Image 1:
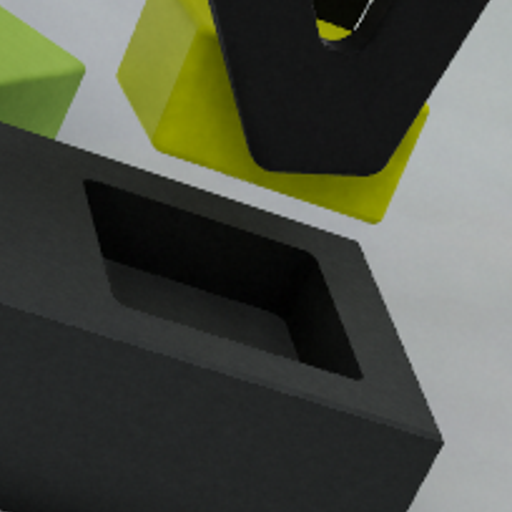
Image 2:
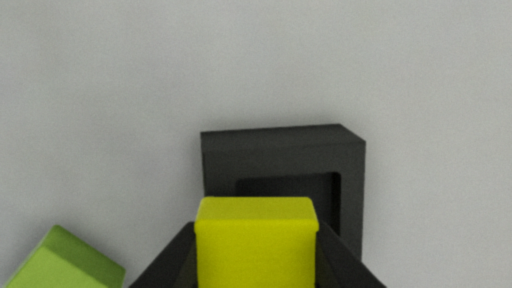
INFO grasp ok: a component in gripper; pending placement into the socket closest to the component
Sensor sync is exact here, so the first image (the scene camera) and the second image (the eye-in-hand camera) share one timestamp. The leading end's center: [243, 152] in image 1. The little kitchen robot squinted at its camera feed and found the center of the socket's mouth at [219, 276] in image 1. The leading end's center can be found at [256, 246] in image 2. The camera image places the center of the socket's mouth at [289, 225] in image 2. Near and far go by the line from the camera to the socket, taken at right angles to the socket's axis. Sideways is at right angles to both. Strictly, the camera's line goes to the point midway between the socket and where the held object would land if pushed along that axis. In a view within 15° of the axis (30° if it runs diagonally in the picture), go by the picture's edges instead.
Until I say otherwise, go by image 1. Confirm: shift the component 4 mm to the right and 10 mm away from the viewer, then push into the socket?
No. That move goes the wrong way. Tilt the component's tail end 3° to the right and 7° toward the viewer, pivoting on its leading end. Move the component 4 mm to the right and 10 mm toward the viewer. Then push it straight in.
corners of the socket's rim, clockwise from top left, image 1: [81, 175], [314, 253], [366, 383], [114, 303]
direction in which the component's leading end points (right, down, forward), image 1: [-0.37, 0.89, 0.26]
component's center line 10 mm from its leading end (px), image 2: [256, 266]
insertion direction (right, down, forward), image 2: [-0.14, -0.26, 0.96]
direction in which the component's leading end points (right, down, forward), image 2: [0.00, -0.27, 0.96]
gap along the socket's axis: 11 mm
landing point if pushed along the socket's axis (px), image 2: [250, 228]
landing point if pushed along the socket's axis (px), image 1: [204, 230]
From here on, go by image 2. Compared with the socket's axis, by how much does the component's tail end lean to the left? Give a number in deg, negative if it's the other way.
+8
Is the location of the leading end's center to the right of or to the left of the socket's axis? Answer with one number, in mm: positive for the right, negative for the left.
-11
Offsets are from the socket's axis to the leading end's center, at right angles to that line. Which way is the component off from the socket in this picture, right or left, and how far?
Left, 11 mm
